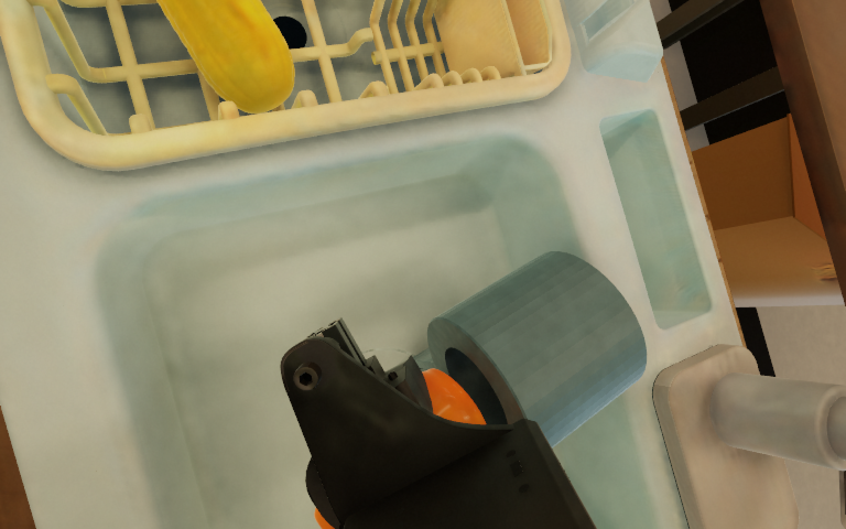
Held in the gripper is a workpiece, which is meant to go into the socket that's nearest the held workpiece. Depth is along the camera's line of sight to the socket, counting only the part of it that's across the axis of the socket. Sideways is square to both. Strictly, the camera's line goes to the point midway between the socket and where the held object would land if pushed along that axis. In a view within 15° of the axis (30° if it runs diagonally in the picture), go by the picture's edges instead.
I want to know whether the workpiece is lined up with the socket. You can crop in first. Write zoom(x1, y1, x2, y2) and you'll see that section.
zoom(300, 209, 620, 529)
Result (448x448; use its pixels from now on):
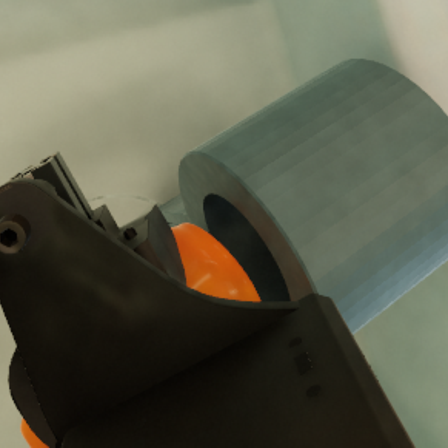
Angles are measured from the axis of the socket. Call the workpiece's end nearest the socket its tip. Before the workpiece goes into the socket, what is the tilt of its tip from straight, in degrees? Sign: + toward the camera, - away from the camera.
-2°
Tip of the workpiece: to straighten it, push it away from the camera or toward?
Toward
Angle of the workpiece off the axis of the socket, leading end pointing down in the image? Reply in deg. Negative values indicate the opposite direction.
-7
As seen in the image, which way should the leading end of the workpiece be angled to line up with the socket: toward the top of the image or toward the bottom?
bottom
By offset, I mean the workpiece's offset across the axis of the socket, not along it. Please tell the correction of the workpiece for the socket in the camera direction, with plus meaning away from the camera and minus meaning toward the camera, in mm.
-1.9 mm
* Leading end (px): (222, 269)
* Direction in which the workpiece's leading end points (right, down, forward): [0.74, -0.52, 0.42]
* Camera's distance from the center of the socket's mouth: 18.3 cm
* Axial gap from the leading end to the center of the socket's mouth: 6.0 mm
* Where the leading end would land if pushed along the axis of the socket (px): (241, 256)
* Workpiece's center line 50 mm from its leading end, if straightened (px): (43, 392)
